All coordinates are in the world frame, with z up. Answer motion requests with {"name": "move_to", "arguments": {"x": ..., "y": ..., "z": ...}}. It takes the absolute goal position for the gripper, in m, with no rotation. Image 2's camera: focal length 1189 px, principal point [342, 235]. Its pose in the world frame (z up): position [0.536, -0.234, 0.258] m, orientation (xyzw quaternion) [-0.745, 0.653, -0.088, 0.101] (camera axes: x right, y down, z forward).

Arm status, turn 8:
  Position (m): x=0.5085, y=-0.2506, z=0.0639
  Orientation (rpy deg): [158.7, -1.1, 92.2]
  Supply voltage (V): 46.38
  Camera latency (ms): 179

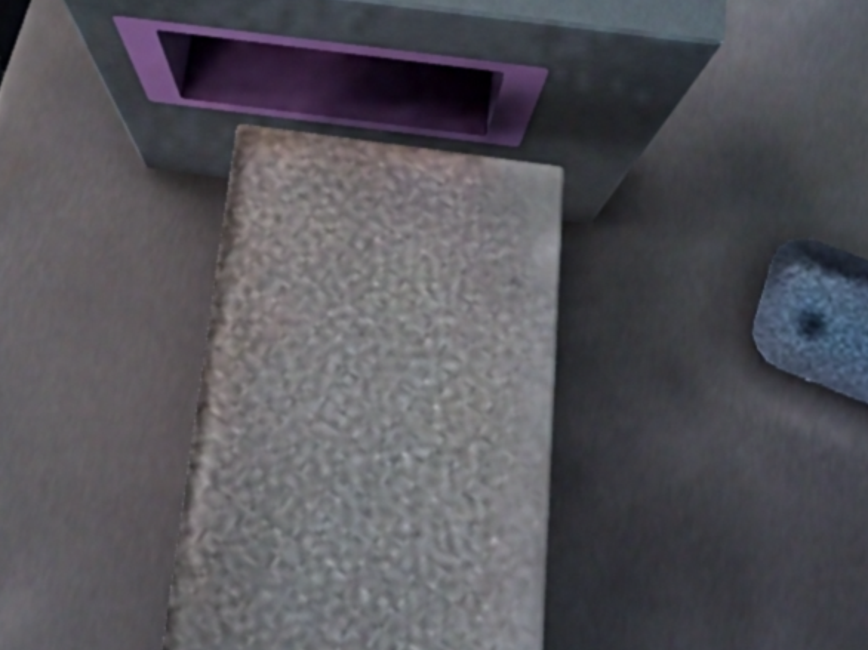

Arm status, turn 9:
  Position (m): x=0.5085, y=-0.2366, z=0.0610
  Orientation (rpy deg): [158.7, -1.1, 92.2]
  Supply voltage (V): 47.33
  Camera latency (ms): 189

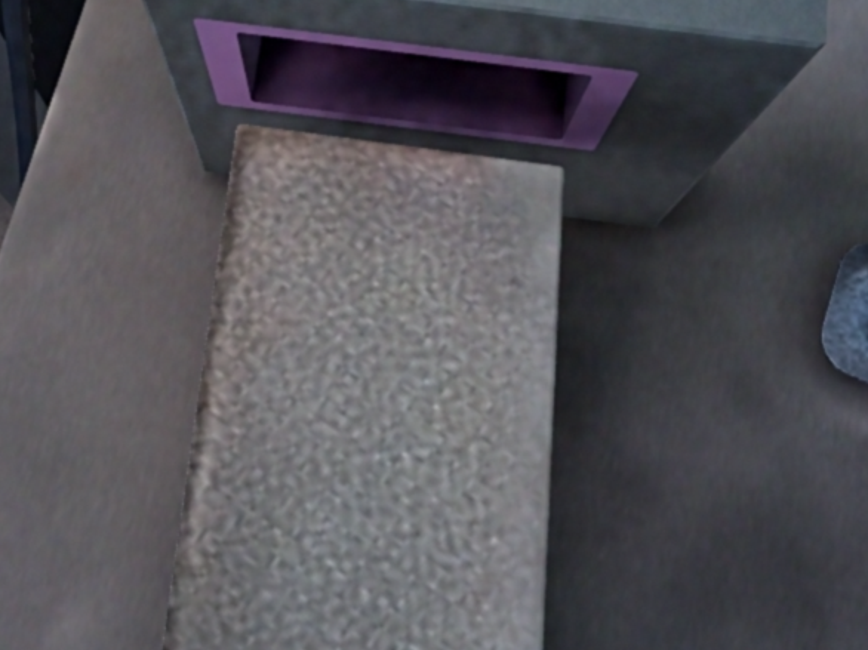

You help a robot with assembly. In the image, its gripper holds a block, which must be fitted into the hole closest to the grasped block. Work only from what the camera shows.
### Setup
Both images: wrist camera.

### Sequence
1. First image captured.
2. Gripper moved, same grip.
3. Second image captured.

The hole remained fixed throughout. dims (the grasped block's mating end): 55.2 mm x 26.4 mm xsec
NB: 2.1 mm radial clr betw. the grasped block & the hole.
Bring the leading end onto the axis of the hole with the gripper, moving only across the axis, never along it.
{"name": "move_to", "arguments": {"x": 0.5085, "y": -0.2370, "z": 0.0626}}
